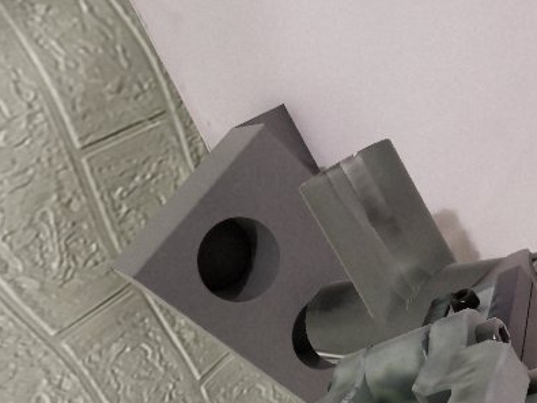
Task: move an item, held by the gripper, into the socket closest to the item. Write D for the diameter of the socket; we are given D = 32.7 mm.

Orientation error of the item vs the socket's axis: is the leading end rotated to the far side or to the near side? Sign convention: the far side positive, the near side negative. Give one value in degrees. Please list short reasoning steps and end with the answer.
Leading end at (342, 322)
30 mm back along its center line: (388, 320)
If it were straight, that would be at (389, 338)
The difference has a component of 6.2 px to the near side
At about 2.34 px/mm, that's 6.2 / 2.34 = 2.6 mm
Its rear end leans asin(2.6 / 30) = 5° that way, so its leading end points to the far side
So: +5
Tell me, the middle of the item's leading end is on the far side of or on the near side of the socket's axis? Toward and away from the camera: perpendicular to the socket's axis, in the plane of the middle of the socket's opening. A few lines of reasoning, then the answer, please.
Leading end at (342, 322), socket at (326, 332)
Gap along the axis ≈ 32.1 mm
Pushed straight in, it lands at (301, 308)
Its miss has a component of 32.0 px to the near side
Scale that way ≈ 2.05 px/mm
Offset = 32.0 / 2.05 = 15.6 mm
So: near side
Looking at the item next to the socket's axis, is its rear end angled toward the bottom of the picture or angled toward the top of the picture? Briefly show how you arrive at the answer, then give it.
Leading end at (342, 322)
30 mm back along its center line: (388, 320)
If it were straight, that would be at (389, 338)
The difference has a component of 16.1 px toward the top of the picture
At about 2.99 px/mm, that's 16.1 / 2.99 = 5.4 mm
Its rear end leans asin(5.4 / 30) = 10° that way, so its leading end points toward the bottom of the picture
So: up
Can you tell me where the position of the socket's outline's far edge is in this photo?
(356, 342)
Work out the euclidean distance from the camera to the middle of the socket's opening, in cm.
26.5 cm
